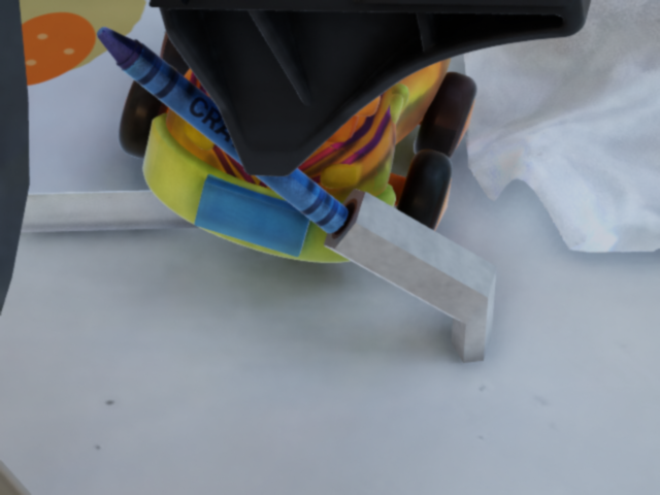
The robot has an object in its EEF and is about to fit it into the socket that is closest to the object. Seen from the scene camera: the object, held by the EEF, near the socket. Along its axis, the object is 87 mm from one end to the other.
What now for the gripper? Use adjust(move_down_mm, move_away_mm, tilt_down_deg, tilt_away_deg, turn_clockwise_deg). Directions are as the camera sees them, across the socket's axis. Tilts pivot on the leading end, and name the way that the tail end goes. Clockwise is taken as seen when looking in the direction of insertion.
adjust(-1.5, 0.5, 8, 11, 0)
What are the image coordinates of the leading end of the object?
(337,220)
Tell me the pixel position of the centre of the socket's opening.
(344,218)
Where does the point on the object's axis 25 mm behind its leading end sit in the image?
(273,169)
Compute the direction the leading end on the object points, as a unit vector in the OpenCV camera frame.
[0.69, 0.54, 0.48]
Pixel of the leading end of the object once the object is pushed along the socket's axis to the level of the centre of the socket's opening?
(342,223)
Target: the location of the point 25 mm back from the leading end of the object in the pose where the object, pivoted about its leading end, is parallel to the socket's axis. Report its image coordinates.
(260,177)
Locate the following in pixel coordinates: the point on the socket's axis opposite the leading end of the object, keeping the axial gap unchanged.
(339,215)
